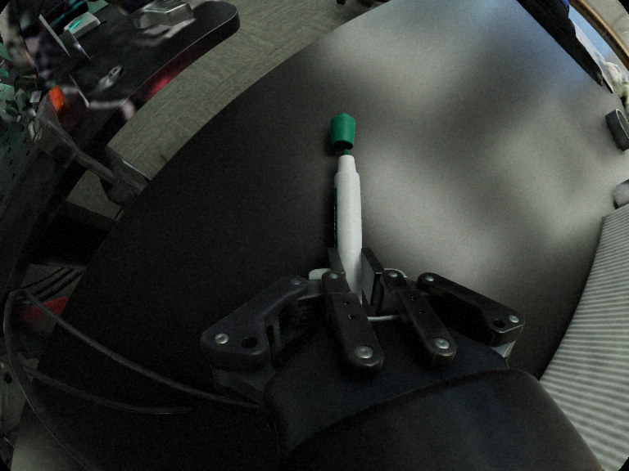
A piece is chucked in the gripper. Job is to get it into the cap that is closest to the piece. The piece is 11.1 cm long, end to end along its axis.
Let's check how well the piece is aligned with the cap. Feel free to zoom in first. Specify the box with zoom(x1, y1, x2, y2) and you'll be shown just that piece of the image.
zoom(290, 110, 390, 210)
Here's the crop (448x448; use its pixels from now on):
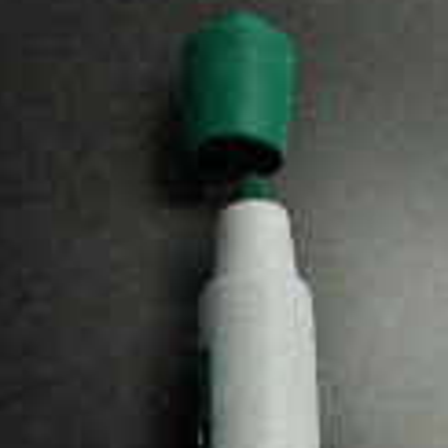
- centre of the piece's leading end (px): (251, 177)
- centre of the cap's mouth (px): (233, 159)
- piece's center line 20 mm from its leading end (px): (255, 287)
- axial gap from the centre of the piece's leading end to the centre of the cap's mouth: 3 mm
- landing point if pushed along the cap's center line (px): (252, 160)
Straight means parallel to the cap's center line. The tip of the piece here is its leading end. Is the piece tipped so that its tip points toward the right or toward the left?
Its tip points toward the left.
